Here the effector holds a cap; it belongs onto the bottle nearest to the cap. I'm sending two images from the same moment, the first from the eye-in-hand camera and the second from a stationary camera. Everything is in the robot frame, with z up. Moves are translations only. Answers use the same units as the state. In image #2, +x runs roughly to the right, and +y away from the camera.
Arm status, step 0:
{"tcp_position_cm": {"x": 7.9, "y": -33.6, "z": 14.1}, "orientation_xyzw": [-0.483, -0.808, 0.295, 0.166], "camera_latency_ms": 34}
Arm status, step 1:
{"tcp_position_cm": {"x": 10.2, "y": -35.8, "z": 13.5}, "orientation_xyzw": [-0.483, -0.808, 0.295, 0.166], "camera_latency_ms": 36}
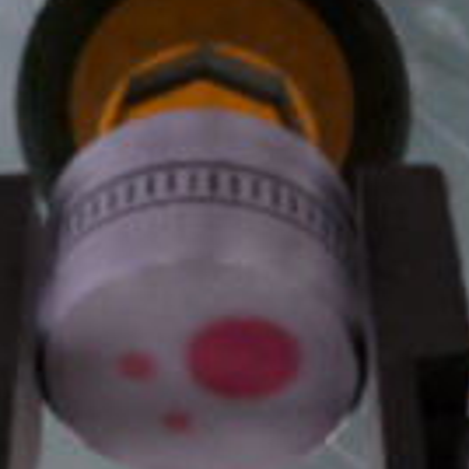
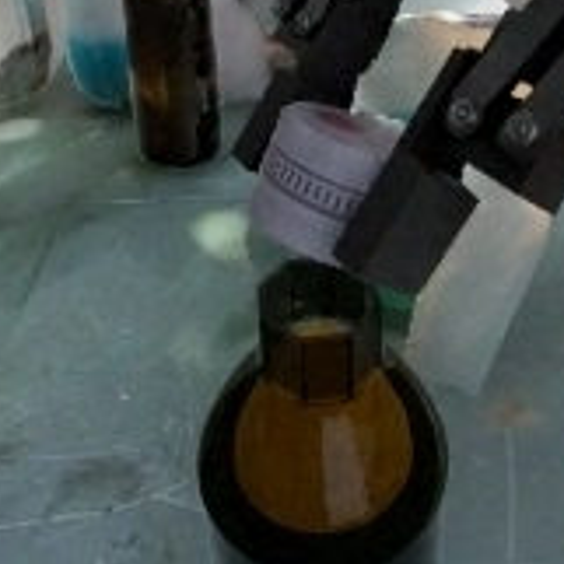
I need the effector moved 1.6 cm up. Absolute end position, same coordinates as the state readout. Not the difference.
{"x": 10.2, "y": -35.8, "z": 15.1}
